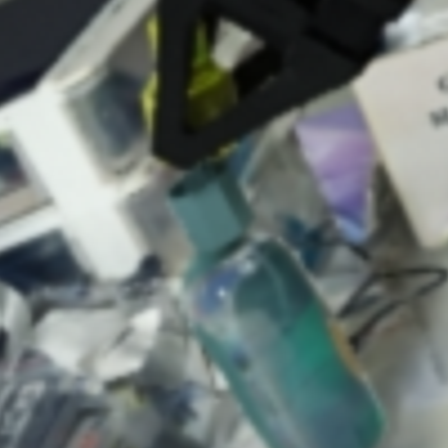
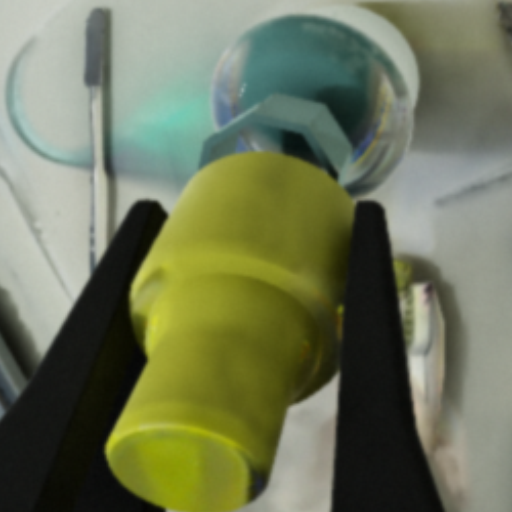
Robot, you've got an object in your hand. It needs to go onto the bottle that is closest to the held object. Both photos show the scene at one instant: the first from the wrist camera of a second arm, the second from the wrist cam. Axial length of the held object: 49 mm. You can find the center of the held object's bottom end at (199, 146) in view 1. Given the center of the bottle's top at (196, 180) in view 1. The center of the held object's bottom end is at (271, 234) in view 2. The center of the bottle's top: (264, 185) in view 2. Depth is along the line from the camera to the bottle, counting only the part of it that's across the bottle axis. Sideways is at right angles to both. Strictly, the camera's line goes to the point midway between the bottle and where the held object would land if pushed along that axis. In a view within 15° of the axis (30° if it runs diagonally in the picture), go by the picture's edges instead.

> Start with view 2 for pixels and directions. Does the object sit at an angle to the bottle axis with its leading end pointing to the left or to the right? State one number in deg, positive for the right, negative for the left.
0
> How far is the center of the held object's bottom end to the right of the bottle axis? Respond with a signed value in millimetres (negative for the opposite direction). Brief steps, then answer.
Leading end at (271, 234), bottle at (264, 185)
Gap along the axis ≈ 10.2 mm
Pushed straight on, it lands at (282, 215)
Its miss has a component of 18.3 px to the right
Scale that way ≈ 6.25 px/mm
Offset = 18.3 / 6.25 = 2.9 mm
Answer: 2.9
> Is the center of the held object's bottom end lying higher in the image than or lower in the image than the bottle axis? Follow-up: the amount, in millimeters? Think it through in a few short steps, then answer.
Leading end at (271, 234), bottle at (264, 185)
Gap along the axis ≈ 10.2 mm
Pushed straight on, it lands at (282, 215)
Its miss has a component of 29.0 px toward the bottom of the picture
Scale that way ≈ 6.06 px/mm
Offset = 29.0 / 6.06 = 4.8 mm
Answer: lower, 4.8 mm
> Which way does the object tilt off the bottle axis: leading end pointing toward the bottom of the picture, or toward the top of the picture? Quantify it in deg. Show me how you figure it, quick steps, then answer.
Leading end at (271, 234)
30 mm back along its center line: (224, 364)
If it were straight, that would be at (223, 308)
The difference has a component of 59.1 px toward the bottom of the picture
At about 7.62 px/mm, that's 59.1 / 7.62 = 7.8 mm
Its rear end leans asin(7.8 / 30) = 15° that way, so its leading end points toward the top of the picture
Answer: up, 15°
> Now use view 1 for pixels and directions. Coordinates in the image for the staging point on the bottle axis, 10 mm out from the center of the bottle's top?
(184, 156)
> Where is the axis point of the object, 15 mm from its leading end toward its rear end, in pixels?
(191, 107)
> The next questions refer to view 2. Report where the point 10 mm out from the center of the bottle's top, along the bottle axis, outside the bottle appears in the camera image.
(251, 202)
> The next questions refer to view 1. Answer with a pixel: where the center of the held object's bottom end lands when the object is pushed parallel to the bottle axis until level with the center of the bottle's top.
(211, 171)
